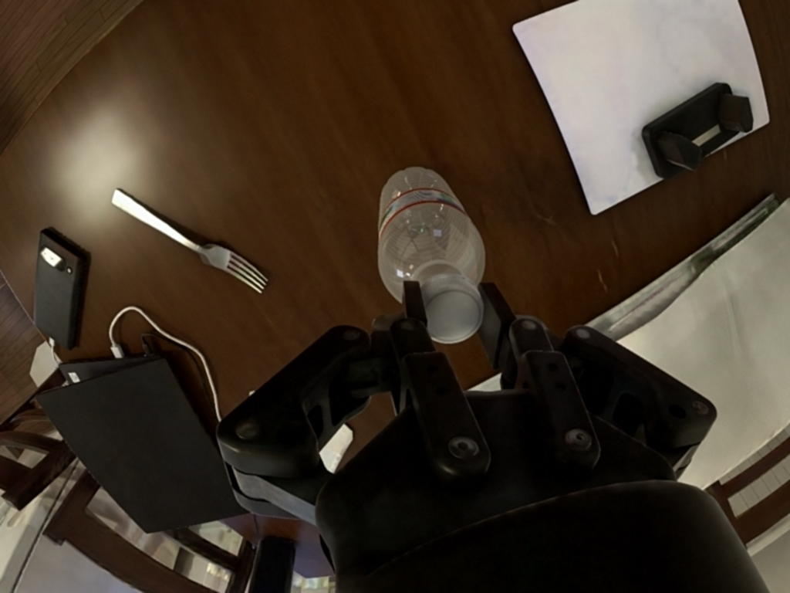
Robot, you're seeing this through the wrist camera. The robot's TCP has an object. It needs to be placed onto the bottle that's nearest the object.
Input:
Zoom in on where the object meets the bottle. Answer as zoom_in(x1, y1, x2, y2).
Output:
zoom_in(380, 230, 520, 370)
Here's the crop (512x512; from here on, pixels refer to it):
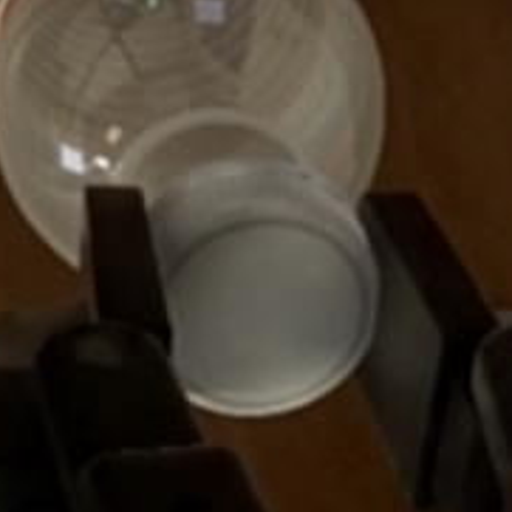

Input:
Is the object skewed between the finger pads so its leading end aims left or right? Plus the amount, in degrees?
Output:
0°

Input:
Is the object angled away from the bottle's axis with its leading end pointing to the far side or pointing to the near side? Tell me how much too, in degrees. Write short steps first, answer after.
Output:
If it were straight, the object would be seen about 30° from end-on
It's seen about 29° from end-on
Its back end leans 30 - 29 = 1° to the near side, so its leading end points to the far side
So: Far side, 1°

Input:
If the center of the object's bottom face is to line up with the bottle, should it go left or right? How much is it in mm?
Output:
Left, 2.0 mm

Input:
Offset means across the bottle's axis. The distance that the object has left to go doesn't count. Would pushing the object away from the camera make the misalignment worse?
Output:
No

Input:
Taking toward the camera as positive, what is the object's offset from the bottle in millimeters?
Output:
5.5 mm

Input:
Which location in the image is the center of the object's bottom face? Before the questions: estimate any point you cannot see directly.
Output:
(247, 267)

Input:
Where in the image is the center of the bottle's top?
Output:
(225, 245)

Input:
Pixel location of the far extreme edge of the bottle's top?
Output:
(246, 324)

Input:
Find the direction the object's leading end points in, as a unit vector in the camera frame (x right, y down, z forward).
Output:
[-0.03, -0.45, 0.89]

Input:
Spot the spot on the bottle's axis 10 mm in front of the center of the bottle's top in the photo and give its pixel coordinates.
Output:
(234, 283)

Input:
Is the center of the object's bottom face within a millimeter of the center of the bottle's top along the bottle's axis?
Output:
No

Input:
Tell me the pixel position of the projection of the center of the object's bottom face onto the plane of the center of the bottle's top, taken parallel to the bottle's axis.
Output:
(229, 205)
